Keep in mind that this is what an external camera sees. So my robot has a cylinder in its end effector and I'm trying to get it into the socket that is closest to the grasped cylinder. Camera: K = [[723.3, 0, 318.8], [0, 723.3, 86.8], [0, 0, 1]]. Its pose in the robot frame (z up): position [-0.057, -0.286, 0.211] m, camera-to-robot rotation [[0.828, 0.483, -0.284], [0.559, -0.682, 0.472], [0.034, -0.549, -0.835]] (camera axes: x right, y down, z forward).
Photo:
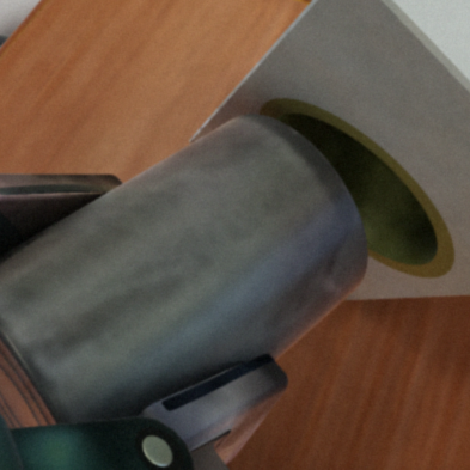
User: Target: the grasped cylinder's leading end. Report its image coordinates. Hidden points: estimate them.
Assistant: (286, 207)
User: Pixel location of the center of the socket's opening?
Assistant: (349, 191)
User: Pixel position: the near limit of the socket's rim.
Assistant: (381, 159)
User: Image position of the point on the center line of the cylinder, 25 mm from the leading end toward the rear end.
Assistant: (195, 274)
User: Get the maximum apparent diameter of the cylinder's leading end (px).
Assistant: 210
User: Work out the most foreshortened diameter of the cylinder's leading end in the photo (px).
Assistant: 110
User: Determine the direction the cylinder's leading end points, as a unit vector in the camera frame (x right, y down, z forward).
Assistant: [0.67, -0.40, 0.63]
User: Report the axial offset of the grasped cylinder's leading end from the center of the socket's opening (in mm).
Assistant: 11.5
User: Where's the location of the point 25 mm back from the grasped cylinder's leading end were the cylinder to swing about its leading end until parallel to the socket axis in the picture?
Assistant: (204, 298)
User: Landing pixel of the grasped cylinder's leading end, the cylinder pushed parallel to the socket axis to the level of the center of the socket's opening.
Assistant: (321, 170)
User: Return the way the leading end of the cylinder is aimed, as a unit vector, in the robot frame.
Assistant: [0.18, 0.94, -0.28]
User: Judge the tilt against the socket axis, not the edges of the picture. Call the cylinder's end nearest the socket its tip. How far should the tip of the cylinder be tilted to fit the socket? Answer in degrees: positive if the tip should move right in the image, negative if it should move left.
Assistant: -10°
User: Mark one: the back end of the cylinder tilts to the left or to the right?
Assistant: left
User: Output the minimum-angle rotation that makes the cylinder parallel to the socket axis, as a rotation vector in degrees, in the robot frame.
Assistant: [16, -1, 6]
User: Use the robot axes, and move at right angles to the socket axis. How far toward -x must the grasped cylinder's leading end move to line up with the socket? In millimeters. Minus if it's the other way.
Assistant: -7.9
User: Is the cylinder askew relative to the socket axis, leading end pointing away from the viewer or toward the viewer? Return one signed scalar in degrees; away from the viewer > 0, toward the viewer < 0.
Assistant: 15
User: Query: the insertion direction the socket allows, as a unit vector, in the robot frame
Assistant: [0.09, 1.00, 0.00]
